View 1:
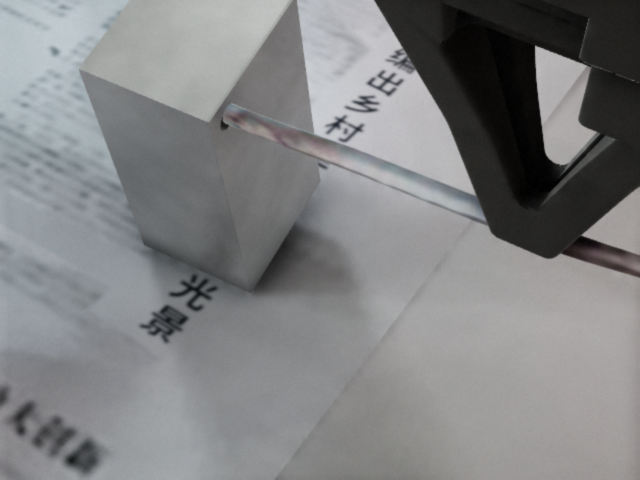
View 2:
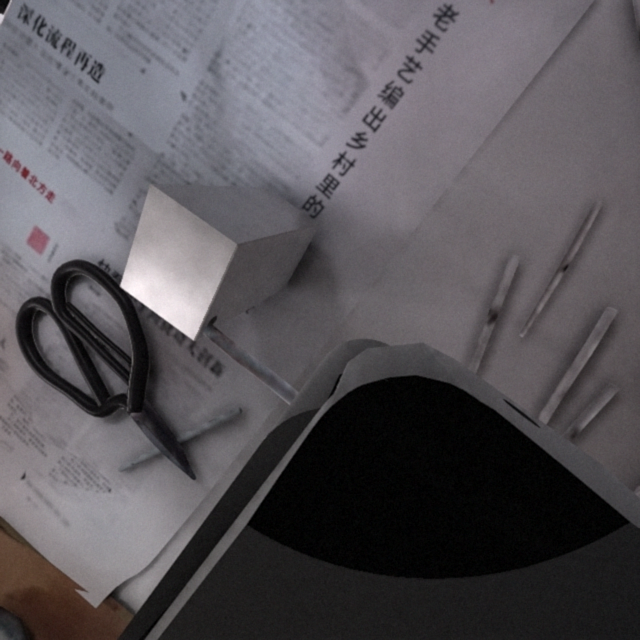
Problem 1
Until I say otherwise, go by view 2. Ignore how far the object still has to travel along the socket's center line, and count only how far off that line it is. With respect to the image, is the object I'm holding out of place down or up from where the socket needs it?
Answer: down
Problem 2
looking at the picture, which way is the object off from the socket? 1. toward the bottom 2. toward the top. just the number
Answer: 1
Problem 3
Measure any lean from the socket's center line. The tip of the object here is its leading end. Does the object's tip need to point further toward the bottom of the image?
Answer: Yes
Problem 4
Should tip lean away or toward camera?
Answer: toward
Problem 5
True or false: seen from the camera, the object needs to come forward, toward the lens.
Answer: False
